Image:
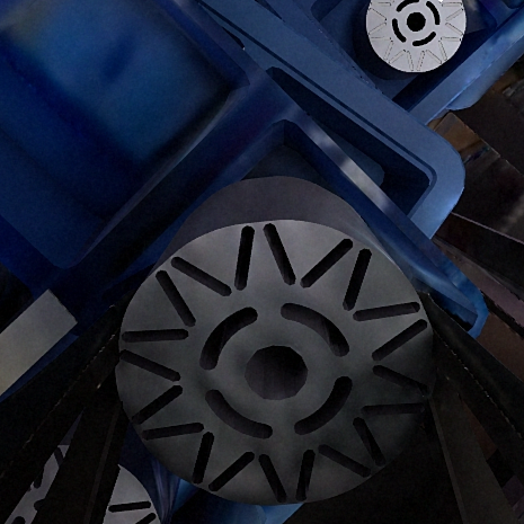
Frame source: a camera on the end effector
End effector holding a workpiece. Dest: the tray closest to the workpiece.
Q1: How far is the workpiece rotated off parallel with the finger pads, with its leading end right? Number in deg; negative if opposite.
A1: -1

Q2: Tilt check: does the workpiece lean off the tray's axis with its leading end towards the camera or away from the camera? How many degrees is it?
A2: towards, 6°

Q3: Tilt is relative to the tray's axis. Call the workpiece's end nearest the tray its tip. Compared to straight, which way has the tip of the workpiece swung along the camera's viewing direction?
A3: Toward the camera

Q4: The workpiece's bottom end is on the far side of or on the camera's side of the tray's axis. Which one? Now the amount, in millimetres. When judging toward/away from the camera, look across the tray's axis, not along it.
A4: camera's side, 15.0 mm

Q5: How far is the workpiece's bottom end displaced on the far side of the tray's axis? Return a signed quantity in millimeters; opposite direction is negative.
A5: -15.0

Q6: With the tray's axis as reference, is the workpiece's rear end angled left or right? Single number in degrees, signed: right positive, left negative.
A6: -1
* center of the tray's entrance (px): [290, 308]
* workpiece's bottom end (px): [274, 279]
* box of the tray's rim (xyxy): [91, 111, 485, 496]
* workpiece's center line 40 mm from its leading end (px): [276, 371]
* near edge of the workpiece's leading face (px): [262, 176]
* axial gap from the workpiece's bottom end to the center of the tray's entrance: 7.0 mm
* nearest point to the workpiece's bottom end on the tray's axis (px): [292, 319]
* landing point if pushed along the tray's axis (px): [273, 271]
